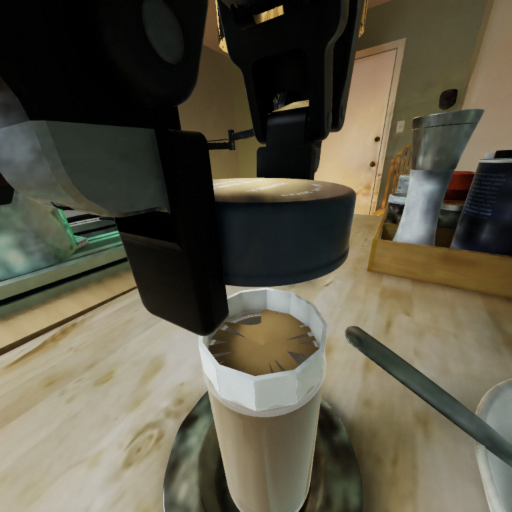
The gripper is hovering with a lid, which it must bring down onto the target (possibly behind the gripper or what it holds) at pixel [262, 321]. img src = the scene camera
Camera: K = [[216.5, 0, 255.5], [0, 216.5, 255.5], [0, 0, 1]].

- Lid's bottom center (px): (257, 241)
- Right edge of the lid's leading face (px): (341, 240)
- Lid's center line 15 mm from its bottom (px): (257, 190)
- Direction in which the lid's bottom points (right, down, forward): [0.00, 0.91, 0.42]
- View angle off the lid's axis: 69°
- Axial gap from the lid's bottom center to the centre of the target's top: 31.1 mm
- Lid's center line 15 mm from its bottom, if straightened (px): (254, 190)
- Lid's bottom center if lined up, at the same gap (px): (258, 241)

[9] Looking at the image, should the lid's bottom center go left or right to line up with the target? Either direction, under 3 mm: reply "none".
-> none

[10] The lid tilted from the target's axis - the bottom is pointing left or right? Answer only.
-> Left

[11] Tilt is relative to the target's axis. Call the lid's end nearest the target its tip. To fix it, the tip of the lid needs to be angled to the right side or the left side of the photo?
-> It needs to be angled to the right side.

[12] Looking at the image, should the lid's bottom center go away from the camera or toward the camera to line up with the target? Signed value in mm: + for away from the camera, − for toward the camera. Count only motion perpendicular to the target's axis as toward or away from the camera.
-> -0.3
